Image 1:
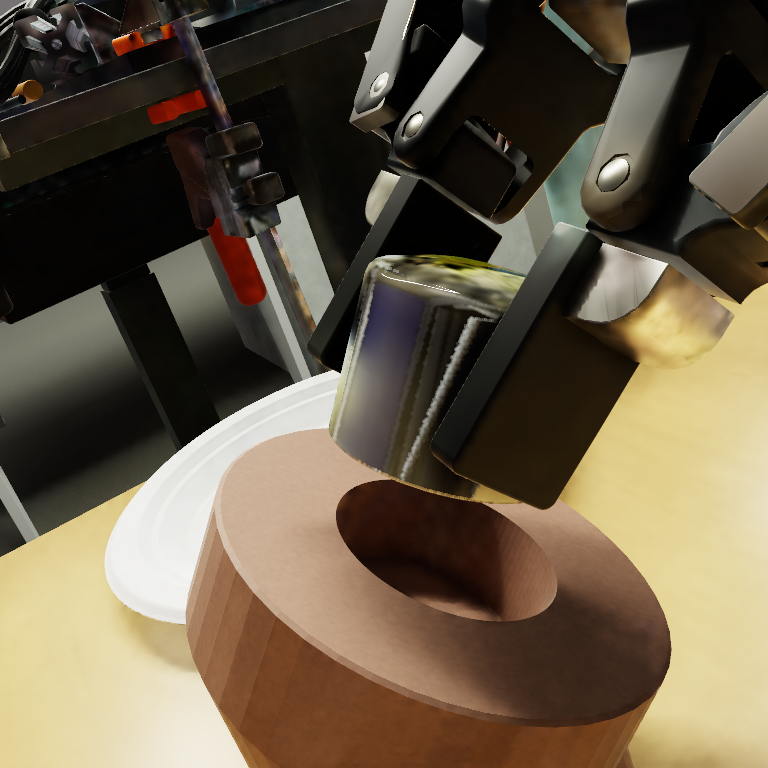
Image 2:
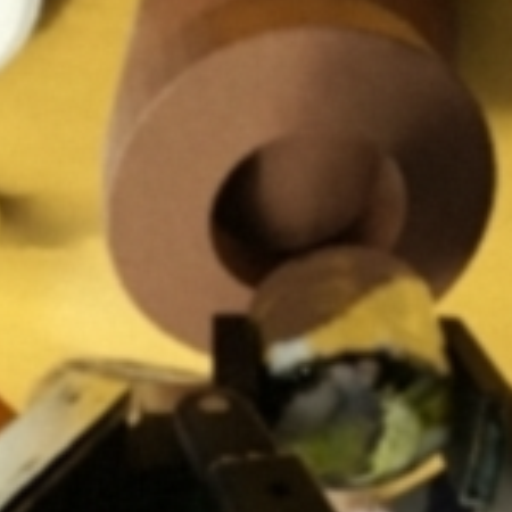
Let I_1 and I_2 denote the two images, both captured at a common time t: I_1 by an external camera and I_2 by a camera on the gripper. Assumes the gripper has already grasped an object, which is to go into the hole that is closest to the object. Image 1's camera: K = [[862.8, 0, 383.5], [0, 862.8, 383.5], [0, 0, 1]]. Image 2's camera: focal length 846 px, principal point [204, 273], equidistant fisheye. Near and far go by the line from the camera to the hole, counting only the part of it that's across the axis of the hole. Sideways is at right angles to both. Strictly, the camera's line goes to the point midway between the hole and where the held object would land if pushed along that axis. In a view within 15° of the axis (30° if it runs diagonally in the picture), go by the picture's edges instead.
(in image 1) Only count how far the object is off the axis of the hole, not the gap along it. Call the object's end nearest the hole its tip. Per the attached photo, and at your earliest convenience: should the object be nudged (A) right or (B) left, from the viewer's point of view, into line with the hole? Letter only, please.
A

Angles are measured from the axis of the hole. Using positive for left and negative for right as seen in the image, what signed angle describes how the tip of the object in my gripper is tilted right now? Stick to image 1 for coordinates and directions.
-6°

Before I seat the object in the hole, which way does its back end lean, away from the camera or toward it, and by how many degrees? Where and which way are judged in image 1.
Away from the camera, by 6 degrees.

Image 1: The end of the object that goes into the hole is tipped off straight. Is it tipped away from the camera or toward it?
toward

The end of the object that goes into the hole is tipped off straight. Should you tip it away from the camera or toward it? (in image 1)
away

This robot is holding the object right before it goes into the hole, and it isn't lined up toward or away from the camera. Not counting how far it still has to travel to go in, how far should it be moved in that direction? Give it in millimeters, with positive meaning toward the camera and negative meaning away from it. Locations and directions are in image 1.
-10 mm
